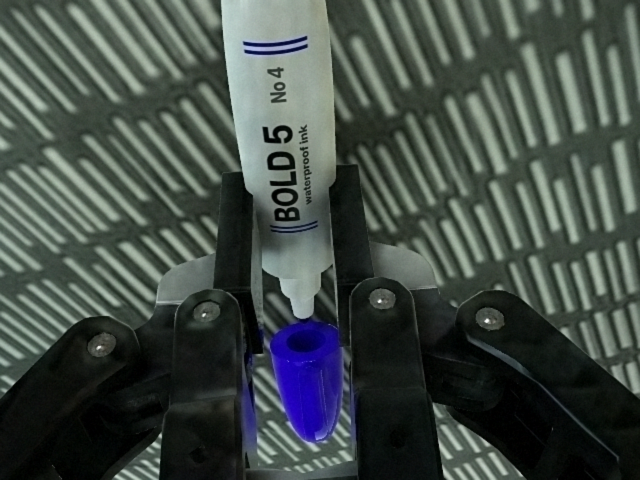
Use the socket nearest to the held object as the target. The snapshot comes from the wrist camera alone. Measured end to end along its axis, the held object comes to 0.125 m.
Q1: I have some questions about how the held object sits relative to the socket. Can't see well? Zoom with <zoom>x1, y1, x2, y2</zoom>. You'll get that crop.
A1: <zoom>190, 240, 330, 380</zoom>
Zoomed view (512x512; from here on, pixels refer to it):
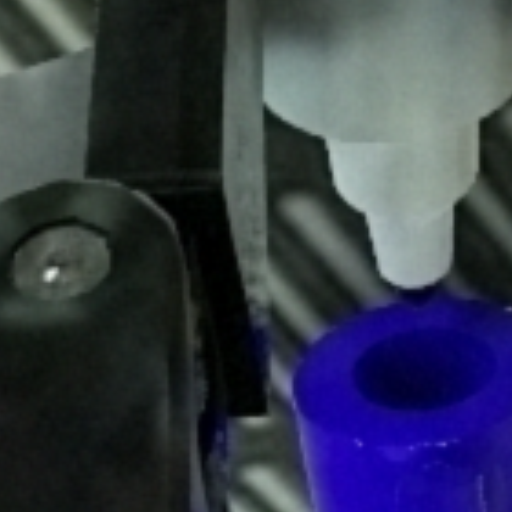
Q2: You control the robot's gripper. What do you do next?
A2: Tilt the held object's tail end 13.5 deg away from the camera, pivoting on its leading end. Shift the held object 3.7 mm toward the camera. Then slide it straight in.
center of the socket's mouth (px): (424, 370)
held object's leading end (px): (419, 306)
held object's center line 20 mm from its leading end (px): (407, 187)
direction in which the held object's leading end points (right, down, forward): [0.03, 0.57, 0.82]
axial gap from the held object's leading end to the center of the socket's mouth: 3.9 mm
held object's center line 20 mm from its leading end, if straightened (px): (400, 140)
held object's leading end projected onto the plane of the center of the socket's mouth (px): (423, 336)
